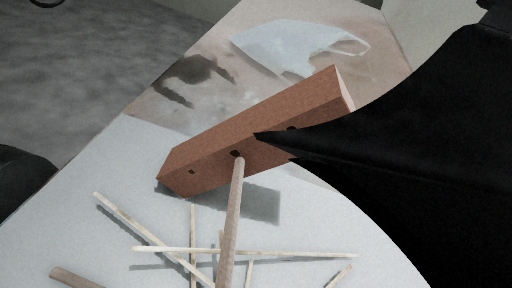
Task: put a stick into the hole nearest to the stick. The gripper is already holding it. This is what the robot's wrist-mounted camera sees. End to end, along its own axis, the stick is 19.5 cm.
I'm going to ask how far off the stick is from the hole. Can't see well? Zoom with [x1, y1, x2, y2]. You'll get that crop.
[180, 120, 280, 220]
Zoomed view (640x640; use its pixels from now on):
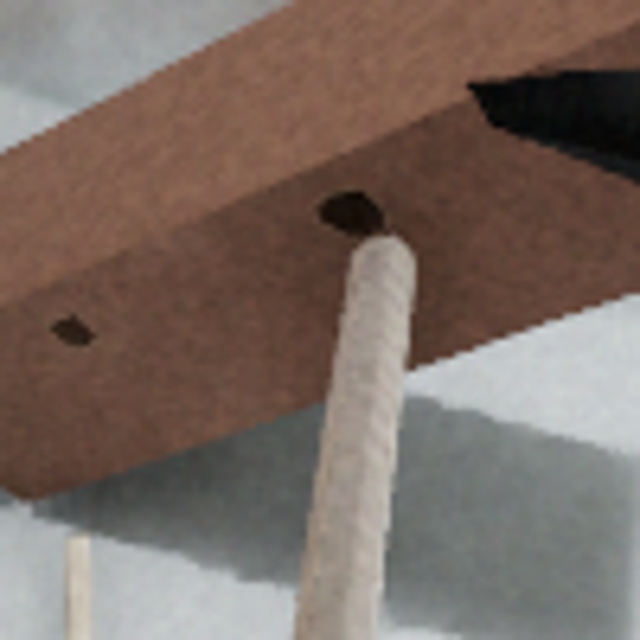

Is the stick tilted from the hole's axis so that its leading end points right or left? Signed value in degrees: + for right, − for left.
-4

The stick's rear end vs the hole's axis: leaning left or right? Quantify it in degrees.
right, 4°

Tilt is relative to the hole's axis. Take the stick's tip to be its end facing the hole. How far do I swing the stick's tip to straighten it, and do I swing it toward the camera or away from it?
8°, toward the camera

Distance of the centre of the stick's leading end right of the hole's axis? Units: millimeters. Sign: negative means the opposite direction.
4.7

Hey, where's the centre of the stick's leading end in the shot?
x=384, y=260

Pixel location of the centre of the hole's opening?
x=351, y=216

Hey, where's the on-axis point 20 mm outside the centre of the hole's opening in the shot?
x=313, y=359

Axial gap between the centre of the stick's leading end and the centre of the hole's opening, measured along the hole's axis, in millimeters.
3.6 mm

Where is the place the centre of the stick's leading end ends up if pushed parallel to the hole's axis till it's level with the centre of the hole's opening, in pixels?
x=389, y=236

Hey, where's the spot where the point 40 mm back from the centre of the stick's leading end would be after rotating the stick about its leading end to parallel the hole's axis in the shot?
x=305, y=588

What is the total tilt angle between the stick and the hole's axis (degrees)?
9°
